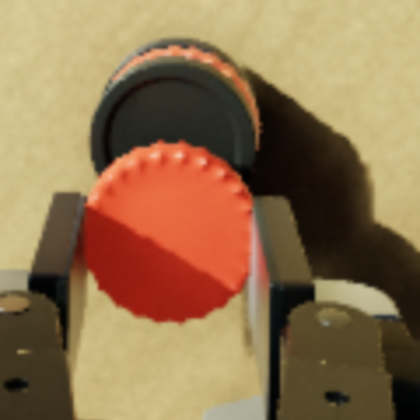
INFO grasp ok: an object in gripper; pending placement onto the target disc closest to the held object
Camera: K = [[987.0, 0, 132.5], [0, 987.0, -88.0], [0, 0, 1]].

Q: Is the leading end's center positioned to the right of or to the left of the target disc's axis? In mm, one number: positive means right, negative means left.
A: 4.1
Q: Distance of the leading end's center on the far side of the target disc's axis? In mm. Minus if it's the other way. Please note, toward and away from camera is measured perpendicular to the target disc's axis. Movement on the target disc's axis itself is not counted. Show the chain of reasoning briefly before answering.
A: Leading end at [170, 225], target disc at [171, 145]
Gap along the axis ≈ 5.7 mm
Pushed straight on, it lands at [173, 213]
Its miss has a component of 63.1 px to the far side
Scale that way ≈ 5.07 px/mm
Offset = 63.1 / 5.07 = 12.4 mm
=> 12.4
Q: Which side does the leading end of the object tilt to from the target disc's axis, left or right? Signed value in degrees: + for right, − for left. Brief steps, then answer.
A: Leading end at [170, 225]
10 mm back along its center line: [170, 248]
If it were straight, that would be at [163, 248]
The difference has a component of 6.6 px right
At about 5.79 px/mm, that's 6.6 / 5.79 = 1.1 mm
Its rear end leans asin(1.1 / 10) = 6° that way, so its leading end points left
=> -6
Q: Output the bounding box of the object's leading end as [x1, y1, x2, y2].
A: [84, 141, 256, 308]
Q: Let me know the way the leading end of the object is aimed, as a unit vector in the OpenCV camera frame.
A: [0.03, -0.09, 1.00]
